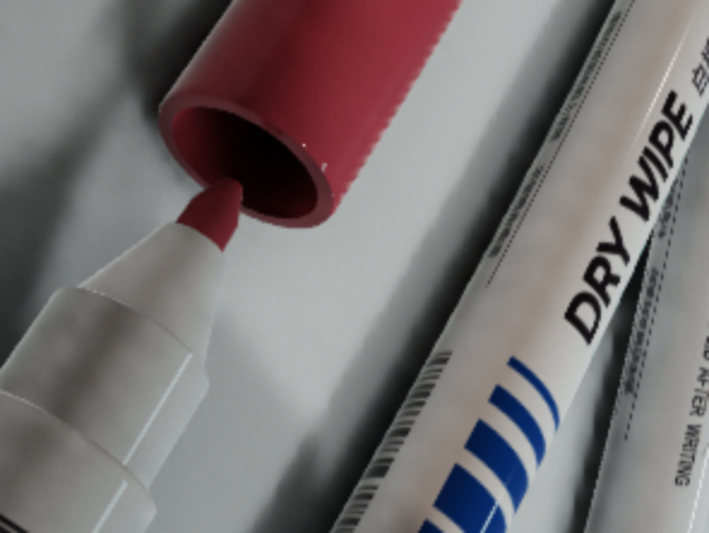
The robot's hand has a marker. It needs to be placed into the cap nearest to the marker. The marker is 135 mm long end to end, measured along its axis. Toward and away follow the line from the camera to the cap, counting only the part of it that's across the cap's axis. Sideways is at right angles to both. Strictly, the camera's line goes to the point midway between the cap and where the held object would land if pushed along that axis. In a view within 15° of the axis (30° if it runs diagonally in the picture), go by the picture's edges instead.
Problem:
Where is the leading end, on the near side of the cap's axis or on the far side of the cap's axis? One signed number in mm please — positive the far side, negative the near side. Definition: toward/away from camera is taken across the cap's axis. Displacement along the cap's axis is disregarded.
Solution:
-2.5

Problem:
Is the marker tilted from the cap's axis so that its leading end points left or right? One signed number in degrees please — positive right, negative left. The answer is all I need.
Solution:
-1

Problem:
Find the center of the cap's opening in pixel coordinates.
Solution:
[243, 164]

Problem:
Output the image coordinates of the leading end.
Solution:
[235, 181]

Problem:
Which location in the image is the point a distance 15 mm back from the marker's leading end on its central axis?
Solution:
[125, 349]

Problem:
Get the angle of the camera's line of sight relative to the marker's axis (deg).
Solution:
63

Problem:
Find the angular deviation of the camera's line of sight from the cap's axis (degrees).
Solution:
62

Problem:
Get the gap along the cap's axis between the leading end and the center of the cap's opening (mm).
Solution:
2.9

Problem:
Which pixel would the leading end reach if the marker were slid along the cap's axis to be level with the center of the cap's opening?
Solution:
[254, 152]

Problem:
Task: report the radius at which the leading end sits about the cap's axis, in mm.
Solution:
2.5
